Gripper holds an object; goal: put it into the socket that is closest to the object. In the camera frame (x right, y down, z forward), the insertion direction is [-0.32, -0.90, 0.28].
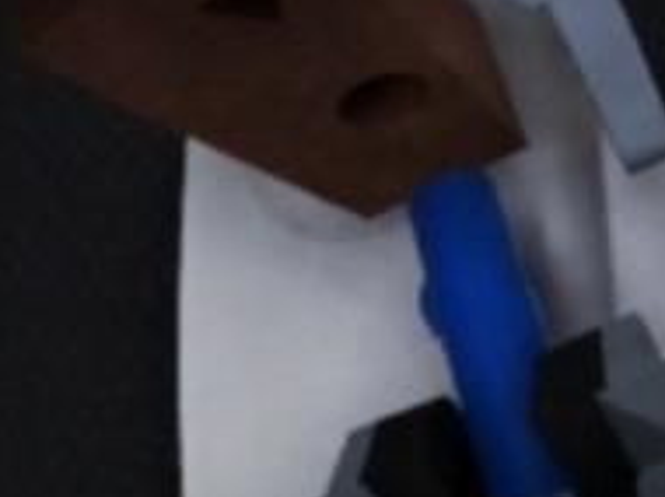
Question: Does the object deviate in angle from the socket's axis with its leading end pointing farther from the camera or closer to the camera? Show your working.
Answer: If it were straight, the object would be seen about 69° from end-on
It's seen about 57° from end-on
Its back end leans 69 - 57 = 12° closer to the camera, so its leading end points farther from the camera
Answer: Farther
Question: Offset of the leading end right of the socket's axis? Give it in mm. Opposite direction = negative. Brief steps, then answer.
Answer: Leading end at (451, 194), socket at (384, 100)
Gap along the axis ≈ 19.7 mm
Pushed straight in, it lands at (417, 89)
Its miss has a component of 34.5 px right
Scale that way ≈ 6.05 px/mm
Offset = 34.5 / 6.05 = 5.7 mm
Answer: 5.7
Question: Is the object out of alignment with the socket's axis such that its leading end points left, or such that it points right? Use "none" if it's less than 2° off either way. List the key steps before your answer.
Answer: Leading end at (451, 194)
30 mm back along its center line: (504, 370)
If it were straight, that would be at (511, 378)
The difference has a component of 5.0 px left
At about 7.04 px/mm, that's 5.0 / 7.04 = 0.7 mm
Its back end leans asin(0.7 / 30) = 1° that way, so its leading end points right
Answer: none
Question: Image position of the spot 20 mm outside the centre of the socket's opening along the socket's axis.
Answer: (416, 207)
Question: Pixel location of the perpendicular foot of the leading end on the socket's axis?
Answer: (416, 206)
